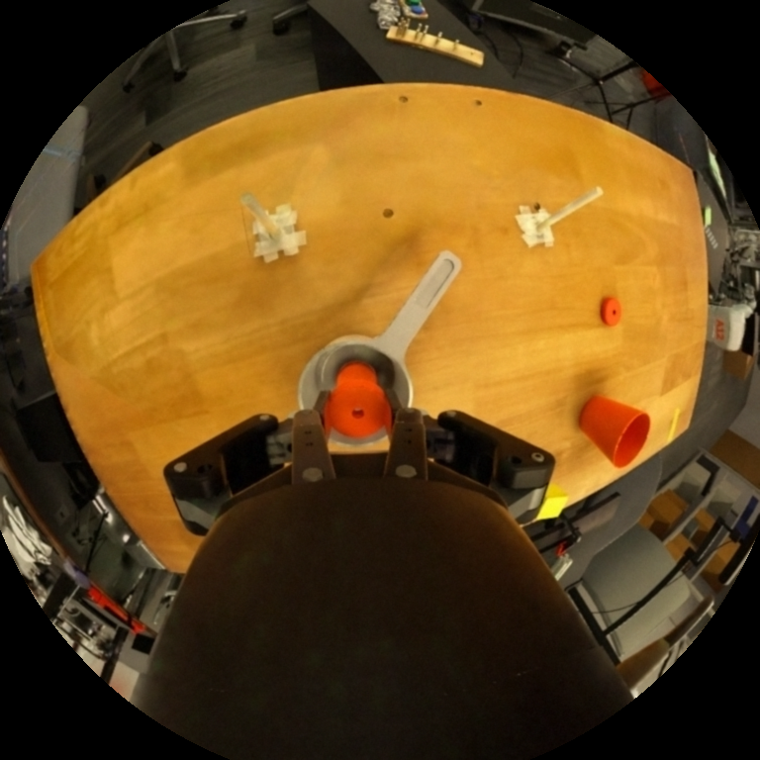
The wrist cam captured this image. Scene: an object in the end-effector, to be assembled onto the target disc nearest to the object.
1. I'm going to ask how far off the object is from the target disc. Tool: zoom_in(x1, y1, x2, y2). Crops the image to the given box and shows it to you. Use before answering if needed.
zoom_in(300, 290, 440, 430)
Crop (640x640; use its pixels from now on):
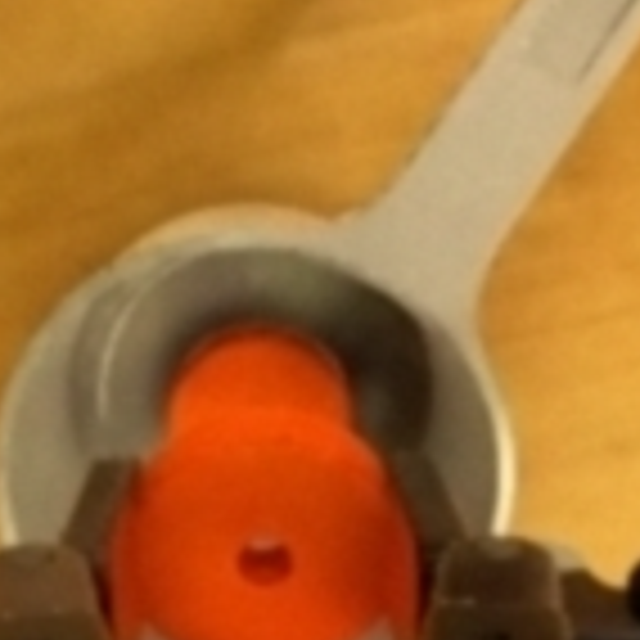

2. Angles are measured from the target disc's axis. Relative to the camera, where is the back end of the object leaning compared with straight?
Away from the camera

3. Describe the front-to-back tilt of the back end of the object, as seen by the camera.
Leaning away from the camera

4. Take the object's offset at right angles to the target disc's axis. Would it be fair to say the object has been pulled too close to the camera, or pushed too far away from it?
pulled

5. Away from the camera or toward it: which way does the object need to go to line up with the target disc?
away

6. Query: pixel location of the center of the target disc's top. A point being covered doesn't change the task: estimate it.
[259, 422]

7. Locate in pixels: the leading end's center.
[262, 525]

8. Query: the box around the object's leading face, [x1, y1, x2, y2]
[128, 404, 396, 633]

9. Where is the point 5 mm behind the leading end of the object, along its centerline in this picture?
[263, 544]

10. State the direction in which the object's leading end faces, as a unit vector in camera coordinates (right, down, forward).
[-0.09, -0.43, 0.90]

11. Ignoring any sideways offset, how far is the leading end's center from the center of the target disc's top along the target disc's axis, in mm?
Can't tell exactly from this far: about 68 to 95 mm. A closer look would help.

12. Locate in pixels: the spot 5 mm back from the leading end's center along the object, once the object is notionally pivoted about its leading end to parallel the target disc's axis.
[263, 540]

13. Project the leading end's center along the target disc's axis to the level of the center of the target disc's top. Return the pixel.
[254, 362]
